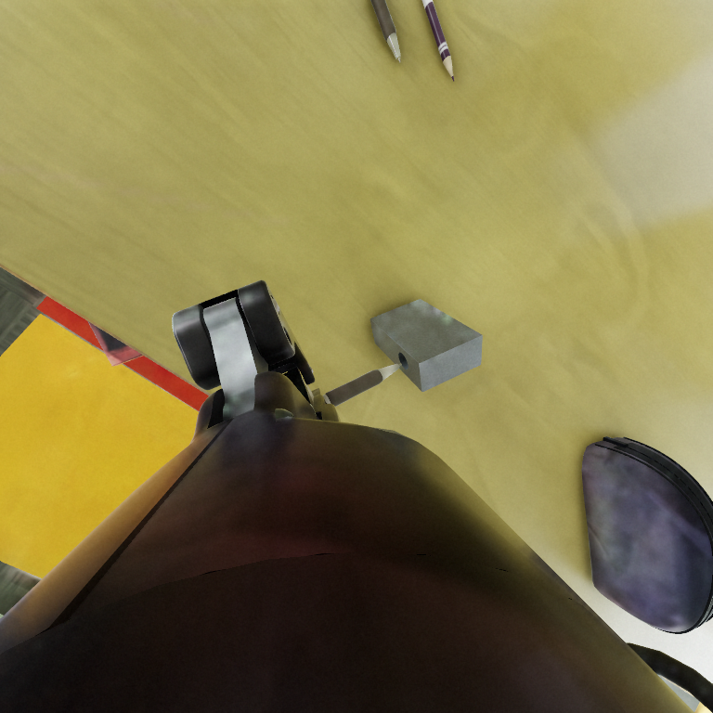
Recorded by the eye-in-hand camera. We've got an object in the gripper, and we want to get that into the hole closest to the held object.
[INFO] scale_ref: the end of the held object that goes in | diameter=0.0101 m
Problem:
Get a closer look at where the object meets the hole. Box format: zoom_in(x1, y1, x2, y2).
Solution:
zoom_in(330, 310, 430, 410)
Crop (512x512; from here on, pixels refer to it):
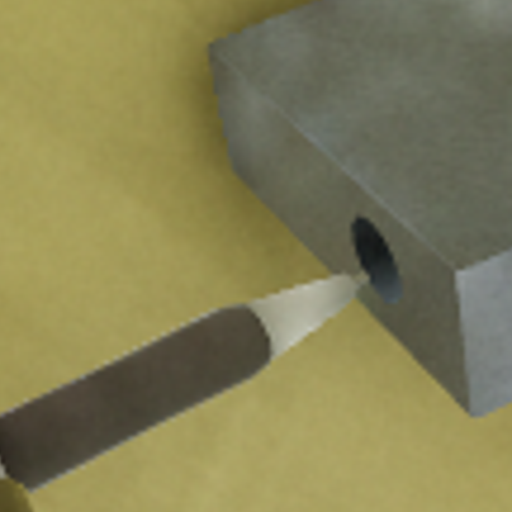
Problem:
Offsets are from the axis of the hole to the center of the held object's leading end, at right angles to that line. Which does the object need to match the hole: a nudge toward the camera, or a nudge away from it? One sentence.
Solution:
It needs a nudge away from the camera.
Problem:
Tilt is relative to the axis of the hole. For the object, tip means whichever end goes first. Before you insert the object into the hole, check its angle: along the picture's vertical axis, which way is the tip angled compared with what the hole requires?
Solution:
Up
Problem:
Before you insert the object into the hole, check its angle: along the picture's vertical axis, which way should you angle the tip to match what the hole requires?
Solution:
Down
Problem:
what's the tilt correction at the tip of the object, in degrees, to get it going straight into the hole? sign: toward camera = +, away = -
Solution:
+9°
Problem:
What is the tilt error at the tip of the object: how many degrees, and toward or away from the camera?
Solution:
9° away from the camera
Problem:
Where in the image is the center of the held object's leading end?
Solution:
(367, 276)
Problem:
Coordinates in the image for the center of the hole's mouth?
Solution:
(376, 260)
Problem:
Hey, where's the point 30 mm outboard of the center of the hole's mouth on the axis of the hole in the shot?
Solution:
(184, 345)
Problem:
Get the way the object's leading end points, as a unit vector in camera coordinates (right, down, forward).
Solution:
[0.85, -0.39, 0.35]
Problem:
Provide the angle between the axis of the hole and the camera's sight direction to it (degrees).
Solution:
70°
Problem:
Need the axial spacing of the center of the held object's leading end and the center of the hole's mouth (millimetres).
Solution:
5 mm
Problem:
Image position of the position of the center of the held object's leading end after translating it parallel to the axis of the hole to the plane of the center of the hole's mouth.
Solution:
(397, 263)
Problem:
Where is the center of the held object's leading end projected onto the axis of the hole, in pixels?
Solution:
(347, 273)
